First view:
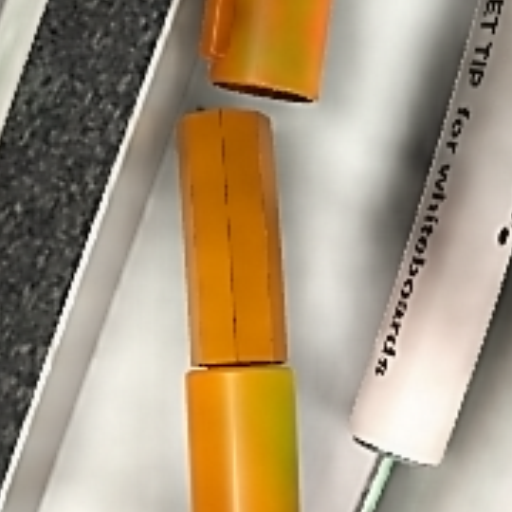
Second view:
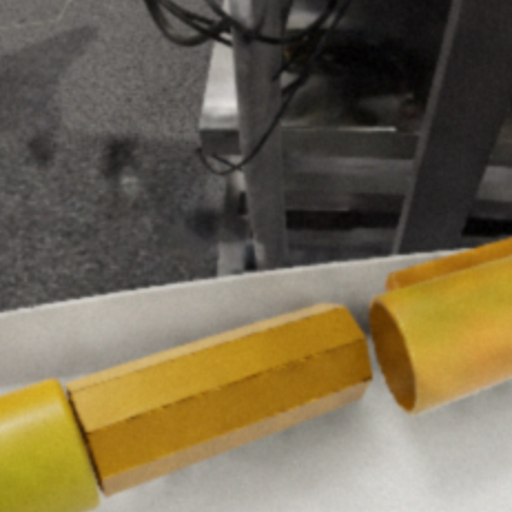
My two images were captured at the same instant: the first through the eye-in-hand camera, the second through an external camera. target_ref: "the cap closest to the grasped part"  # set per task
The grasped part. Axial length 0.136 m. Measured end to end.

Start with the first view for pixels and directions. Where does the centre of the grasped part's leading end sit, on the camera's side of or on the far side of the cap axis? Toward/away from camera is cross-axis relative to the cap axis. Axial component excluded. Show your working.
The first view: leading end at (223, 121), cap at (262, 92)
The second view: leading end at (342, 350), cap at (392, 357)
Let g be the gap along the axis, d the offset away from the first view's camera, and s the offset to the right in the first view
s ≈ -4.9 mm
In the first view it looks 5.2 mm out along the axis: 1.0 g + 0.09 d = 5.2
In the second view it looks -2.9 mm across the axis (down is positive): 0.69 d + 0.72 s = -2.9
Solving: g = 5.1 mm, d = 0.9 mm
=> far side

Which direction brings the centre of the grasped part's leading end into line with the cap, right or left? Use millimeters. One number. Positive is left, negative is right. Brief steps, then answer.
Leading end at (223, 121), cap at (262, 92)
Gap along the axis ≈ 5.1 mm
Pushed straight in, it lands at (228, 86)
Its miss has a component of 34.3 px left
Scale that way ≈ 7.0 px/mm
Offset = 34.3 / 7.0 = 4.9 mm
=> -4.9

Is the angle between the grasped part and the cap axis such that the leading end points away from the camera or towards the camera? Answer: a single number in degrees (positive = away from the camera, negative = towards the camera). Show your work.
If it were straight, the grasped part would be seen about 87° from end-on
It's seen about 75° from end-on
Its rear end leans 87 - 75 = 12° towards the camera, so its leading end points away from the camera
=> 12

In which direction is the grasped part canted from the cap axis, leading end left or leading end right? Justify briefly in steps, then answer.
Leading end at (223, 121)
50 mm back along its center line: (243, 466)
If it were straight, that would be at (167, 450)
The difference has a component of 76.8 px right
At about 6.79 px/mm, that's 76.8 / 6.79 = 11.3 mm
Its rear end leans asin(11.3 / 50) = 13° that way, so its leading end points left
=> left
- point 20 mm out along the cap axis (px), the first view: (240, 226)
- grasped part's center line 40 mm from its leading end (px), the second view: (47, 453)
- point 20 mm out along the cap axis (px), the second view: (243, 406)
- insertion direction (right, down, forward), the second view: [0.93, -0.31, 0.21]
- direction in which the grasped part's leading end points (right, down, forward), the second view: [0.82, -0.30, 0.49]
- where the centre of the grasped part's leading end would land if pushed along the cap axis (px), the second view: (377, 339)

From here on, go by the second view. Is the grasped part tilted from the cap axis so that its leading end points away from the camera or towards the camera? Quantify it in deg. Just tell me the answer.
away, 18°
